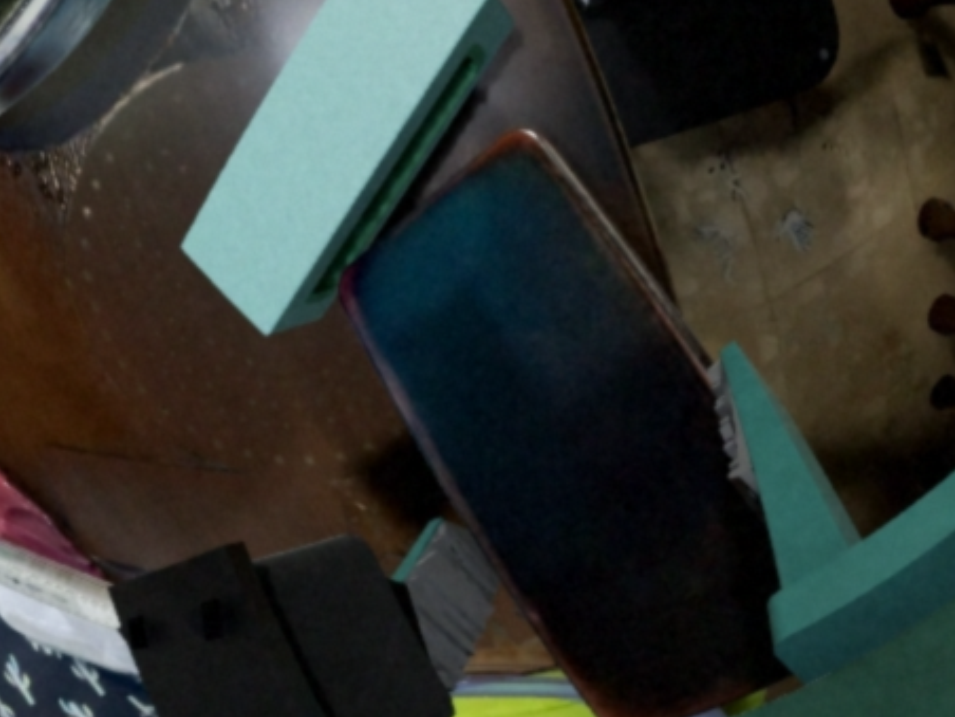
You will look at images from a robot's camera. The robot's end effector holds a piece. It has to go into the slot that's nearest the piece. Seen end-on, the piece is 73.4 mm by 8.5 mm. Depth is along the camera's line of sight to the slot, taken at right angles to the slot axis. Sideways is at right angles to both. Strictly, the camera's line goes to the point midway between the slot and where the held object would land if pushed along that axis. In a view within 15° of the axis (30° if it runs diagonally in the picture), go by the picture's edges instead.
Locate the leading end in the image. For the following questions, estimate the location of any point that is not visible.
(424, 204)
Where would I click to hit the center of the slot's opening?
(395, 181)
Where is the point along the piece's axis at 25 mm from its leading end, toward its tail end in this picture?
(473, 282)
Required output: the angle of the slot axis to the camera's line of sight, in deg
70
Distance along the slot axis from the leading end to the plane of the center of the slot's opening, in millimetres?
11.5 mm
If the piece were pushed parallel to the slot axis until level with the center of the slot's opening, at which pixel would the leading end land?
(392, 180)
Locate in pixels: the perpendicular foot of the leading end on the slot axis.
(427, 205)
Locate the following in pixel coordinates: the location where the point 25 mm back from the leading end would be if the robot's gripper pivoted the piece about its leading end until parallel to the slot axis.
(500, 260)
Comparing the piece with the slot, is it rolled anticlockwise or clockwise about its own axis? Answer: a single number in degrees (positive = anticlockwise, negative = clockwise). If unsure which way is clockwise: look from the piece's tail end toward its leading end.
4
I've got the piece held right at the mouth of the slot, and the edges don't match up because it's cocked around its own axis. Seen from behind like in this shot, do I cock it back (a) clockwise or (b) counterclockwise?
a
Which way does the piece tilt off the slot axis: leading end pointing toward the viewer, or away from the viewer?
Away
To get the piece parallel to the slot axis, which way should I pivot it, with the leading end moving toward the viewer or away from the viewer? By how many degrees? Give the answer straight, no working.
8° toward
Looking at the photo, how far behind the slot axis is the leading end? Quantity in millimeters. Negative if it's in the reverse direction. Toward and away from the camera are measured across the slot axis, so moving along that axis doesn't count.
-2.4
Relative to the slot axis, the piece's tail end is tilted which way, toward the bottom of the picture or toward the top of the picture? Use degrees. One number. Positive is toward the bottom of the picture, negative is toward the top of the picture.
20
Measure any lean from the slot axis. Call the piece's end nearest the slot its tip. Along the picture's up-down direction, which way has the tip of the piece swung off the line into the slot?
Upward
